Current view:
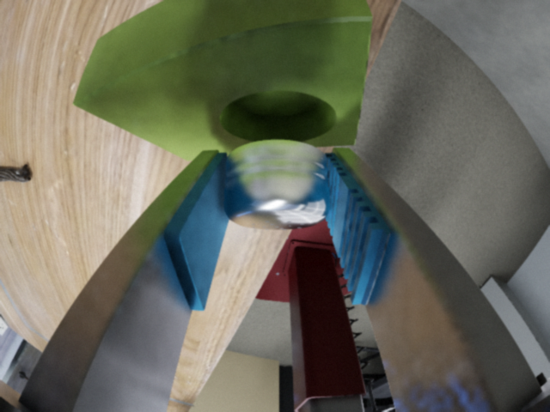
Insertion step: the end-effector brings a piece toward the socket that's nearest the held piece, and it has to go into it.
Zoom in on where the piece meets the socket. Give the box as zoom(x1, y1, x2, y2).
zoom(150, 70, 360, 280)
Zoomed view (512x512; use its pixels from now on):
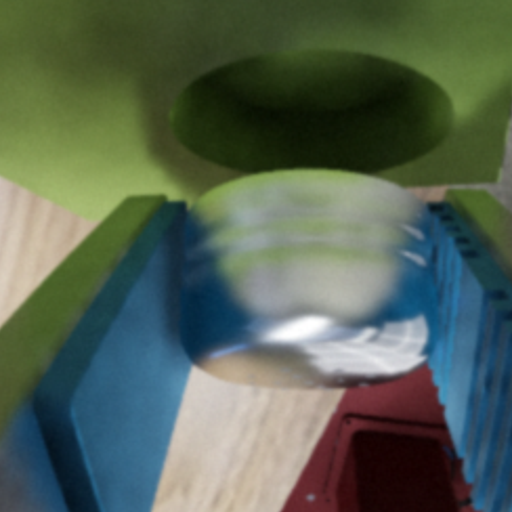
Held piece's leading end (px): (309, 229)
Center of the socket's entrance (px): (312, 127)
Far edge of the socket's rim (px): (312, 178)
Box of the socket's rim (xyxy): [169, 49, 455, 178]
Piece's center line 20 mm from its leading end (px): (309, 373)
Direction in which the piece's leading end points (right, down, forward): [0.00, -0.97, 0.24]
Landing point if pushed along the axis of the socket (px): (308, 144)
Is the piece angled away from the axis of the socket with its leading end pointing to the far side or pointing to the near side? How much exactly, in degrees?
Far side, 7°
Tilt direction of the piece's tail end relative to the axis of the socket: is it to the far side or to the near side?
Near side
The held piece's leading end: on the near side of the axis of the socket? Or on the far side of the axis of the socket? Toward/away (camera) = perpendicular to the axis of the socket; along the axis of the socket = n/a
Far side
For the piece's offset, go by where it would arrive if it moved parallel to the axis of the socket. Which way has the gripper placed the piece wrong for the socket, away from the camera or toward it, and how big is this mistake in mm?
Away from the camera, 6 mm.
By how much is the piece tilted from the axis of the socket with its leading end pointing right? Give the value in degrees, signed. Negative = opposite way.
0
